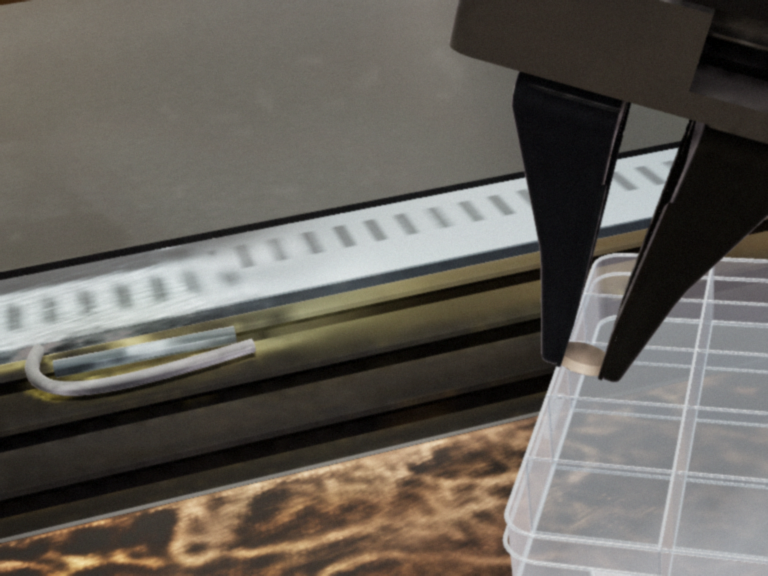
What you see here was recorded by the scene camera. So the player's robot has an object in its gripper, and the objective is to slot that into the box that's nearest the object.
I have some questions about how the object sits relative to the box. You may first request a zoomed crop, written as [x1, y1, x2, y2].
[340, 176, 740, 576]
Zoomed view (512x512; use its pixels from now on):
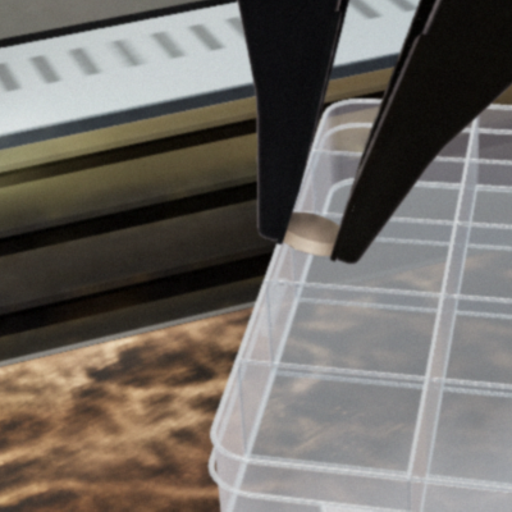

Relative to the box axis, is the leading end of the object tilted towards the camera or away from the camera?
Towards

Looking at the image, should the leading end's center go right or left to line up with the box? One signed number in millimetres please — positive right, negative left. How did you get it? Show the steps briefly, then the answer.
Leading end at (308, 245), box at (362, 251)
Gap along the axis ≈ 2.2 mm
Pushed straight in, it lands at (308, 255)
Its miss has a component of 54.3 px left
Scale that way ≈ 5.59 px/mm
Offset = 54.3 / 5.59 = 9.7 mm
=> 9.7
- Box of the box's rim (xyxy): [268, 213, 453, 293]
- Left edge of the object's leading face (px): (275, 237)
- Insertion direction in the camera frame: [0.10, 0.89, 0.45]
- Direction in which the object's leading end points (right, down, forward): [-0.20, 0.91, 0.37]
